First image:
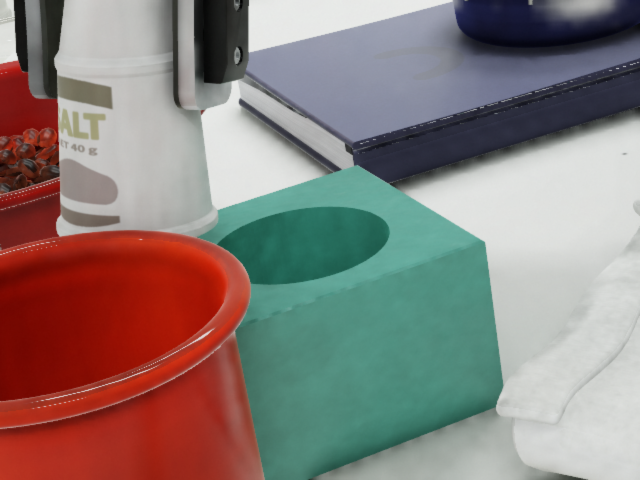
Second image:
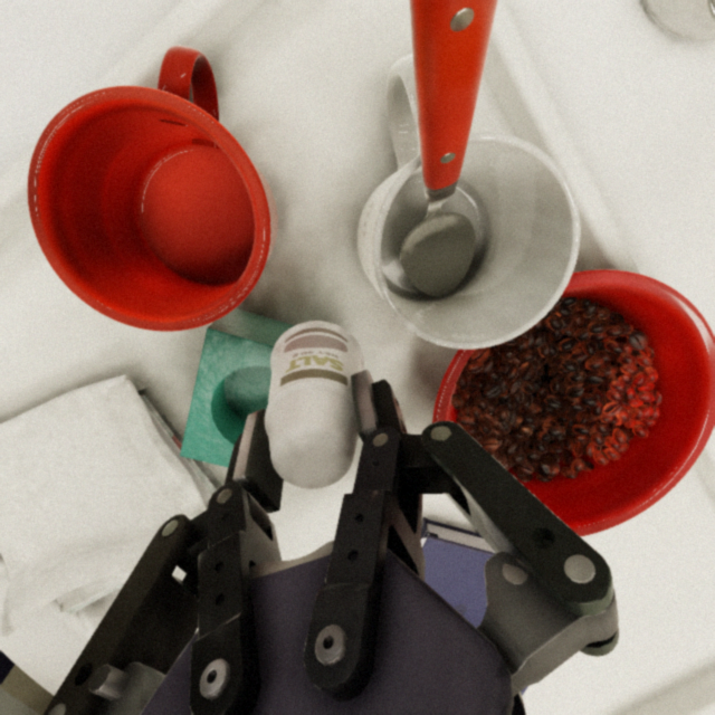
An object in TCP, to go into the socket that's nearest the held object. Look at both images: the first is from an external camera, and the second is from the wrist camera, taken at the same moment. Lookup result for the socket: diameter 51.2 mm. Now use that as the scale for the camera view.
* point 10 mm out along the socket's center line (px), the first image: [294, 211]
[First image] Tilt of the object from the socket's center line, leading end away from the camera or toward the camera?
toward
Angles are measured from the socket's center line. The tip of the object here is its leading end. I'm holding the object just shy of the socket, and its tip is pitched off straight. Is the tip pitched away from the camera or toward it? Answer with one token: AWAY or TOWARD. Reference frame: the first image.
TOWARD
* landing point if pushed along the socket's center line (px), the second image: [318, 355]
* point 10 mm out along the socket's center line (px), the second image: [256, 419]
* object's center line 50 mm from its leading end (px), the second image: [314, 425]
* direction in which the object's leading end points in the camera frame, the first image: [0.04, 0.96, 0.29]
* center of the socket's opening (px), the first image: [299, 243]
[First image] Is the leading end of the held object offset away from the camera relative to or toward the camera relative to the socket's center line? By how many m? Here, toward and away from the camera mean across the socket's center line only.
away, 0.0092 m
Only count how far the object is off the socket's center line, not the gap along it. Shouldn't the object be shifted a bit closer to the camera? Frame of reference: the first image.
Yes
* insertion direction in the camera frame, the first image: [0.16, 0.90, 0.40]
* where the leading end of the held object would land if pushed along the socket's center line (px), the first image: [146, 261]
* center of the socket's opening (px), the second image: [259, 410]
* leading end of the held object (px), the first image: [138, 225]
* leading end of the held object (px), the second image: [317, 363]
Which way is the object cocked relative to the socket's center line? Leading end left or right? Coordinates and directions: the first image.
left
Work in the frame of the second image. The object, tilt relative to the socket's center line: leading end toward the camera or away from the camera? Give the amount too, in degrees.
toward, 9 deg
